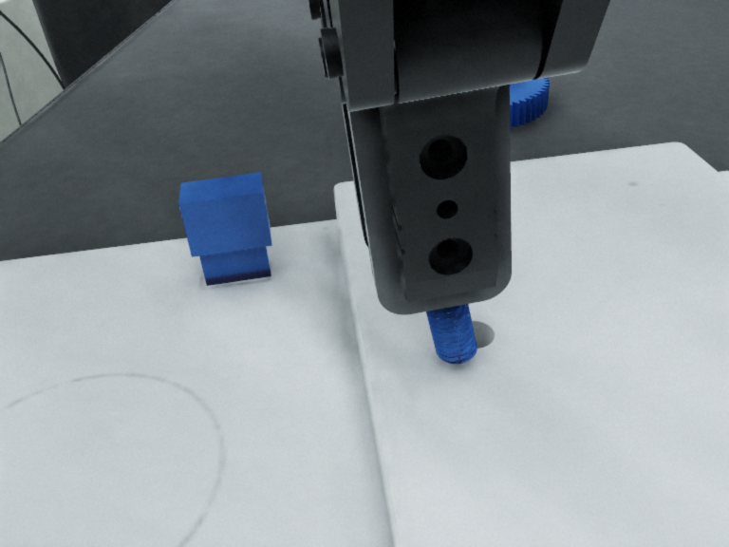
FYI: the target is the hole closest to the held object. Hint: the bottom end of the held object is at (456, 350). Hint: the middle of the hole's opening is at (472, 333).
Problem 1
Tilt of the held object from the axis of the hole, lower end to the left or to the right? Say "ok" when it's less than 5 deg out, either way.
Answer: right
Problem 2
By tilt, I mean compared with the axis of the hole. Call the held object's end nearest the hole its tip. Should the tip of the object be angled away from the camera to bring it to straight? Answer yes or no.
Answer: no
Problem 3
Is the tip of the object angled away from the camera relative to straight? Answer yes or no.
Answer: yes
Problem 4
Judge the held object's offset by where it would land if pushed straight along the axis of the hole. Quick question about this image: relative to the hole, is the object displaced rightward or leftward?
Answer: It's displaced leftward.
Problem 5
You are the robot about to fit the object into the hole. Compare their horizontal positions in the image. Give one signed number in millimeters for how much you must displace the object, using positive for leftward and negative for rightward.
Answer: -3 mm
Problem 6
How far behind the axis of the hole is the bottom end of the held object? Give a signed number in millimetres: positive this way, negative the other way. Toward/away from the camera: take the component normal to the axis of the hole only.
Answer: -7
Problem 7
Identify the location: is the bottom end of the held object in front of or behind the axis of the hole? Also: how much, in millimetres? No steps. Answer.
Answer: in front, 7 mm
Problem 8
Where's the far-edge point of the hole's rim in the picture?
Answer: (472, 320)
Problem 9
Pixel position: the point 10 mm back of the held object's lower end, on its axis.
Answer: (447, 313)
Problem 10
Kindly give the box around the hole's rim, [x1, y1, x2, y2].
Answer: [450, 320, 494, 348]
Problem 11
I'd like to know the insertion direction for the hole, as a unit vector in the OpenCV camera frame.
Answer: [0.07, 0.82, 0.57]
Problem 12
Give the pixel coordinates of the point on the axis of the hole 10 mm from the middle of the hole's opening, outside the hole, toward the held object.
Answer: (473, 295)
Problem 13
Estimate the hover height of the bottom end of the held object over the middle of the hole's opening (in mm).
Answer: 2 mm
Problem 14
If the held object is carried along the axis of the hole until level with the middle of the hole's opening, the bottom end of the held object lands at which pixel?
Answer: (456, 356)
